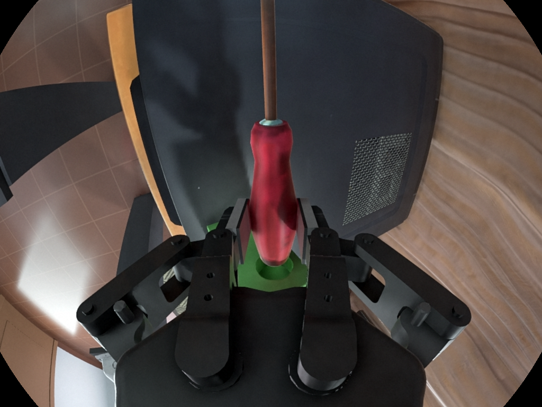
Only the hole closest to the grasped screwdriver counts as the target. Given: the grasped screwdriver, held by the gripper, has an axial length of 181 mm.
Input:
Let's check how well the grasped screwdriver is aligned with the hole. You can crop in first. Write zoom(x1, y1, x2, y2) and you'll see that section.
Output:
zoom(190, 160, 340, 310)
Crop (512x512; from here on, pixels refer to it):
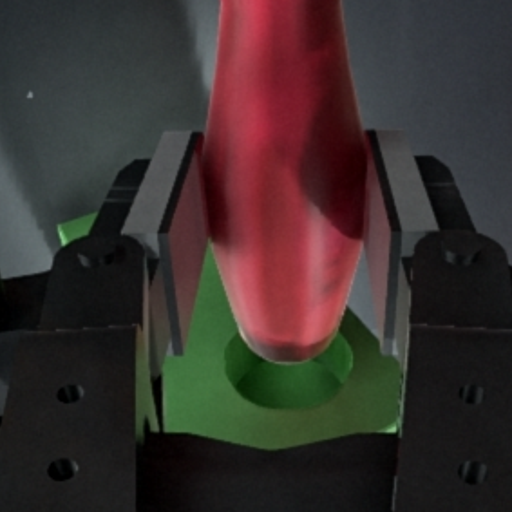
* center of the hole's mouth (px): (287, 358)
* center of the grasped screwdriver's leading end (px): (289, 338)
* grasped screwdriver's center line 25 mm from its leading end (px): (287, 255)
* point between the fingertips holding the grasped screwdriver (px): (284, 194)
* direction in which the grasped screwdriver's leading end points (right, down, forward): [0.03, 0.82, 0.57]
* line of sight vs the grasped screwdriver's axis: 40 degrees
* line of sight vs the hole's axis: 40 degrees
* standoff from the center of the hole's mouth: 3 mm
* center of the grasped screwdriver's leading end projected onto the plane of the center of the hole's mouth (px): (289, 347)

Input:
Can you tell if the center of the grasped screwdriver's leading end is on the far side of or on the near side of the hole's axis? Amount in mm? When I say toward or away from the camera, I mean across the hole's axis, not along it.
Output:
3 mm to the far side

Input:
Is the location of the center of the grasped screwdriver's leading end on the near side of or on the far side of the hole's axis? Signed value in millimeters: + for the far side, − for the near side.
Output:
+3

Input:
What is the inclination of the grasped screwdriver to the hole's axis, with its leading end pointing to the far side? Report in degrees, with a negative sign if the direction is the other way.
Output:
+1
